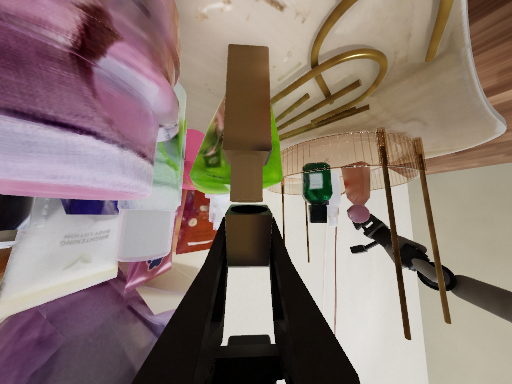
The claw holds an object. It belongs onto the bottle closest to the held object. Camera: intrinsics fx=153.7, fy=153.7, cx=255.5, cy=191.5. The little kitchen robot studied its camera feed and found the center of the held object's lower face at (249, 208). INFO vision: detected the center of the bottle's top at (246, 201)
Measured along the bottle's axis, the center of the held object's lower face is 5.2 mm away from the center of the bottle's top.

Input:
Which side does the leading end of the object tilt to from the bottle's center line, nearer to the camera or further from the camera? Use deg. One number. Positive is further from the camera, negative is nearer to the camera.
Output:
-16
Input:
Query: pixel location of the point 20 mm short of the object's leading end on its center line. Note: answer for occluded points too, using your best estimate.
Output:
(248, 237)
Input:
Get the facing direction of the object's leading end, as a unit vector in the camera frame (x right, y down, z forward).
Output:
[0.02, -0.99, -0.11]
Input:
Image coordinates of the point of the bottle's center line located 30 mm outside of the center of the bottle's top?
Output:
(246, 246)
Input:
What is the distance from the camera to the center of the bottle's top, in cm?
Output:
10.7 cm
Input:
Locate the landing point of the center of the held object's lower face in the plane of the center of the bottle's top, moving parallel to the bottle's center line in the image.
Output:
(249, 200)
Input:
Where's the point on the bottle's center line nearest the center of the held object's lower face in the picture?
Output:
(246, 209)
